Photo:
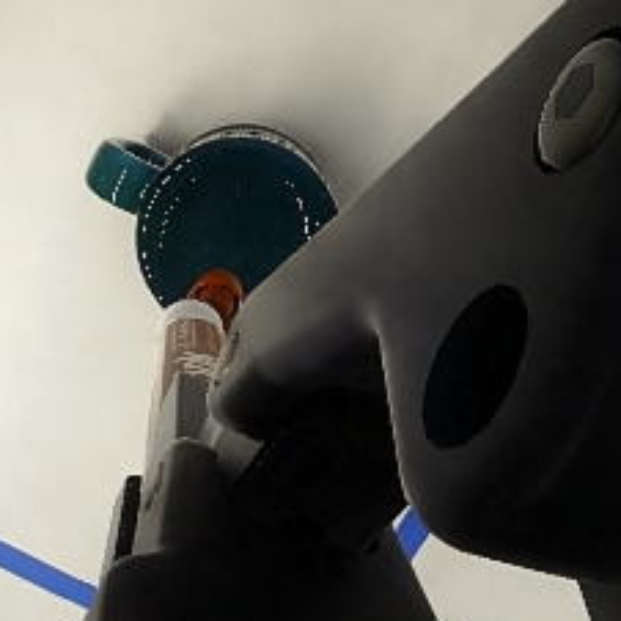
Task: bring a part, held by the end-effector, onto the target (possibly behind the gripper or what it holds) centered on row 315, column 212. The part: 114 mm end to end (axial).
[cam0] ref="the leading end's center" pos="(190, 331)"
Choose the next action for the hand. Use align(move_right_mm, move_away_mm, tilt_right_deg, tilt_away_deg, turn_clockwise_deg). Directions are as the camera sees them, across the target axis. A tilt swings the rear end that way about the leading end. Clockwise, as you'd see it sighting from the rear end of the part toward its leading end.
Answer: align(4.9, -3.1, -6, 2, 0)
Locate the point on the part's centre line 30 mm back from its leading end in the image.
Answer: (191, 367)
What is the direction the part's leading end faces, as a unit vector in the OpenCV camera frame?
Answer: [-0.15, -0.07, 0.99]
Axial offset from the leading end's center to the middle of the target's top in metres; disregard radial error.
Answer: Hard to tell from this far: roughly 0.0000 to 0.0190 m. A closer look would help.
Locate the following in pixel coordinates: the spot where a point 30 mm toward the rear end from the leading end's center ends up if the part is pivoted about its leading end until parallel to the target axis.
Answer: (177, 368)
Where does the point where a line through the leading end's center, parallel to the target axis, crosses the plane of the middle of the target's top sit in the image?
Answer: (193, 321)
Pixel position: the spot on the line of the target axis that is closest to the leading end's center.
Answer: (210, 325)
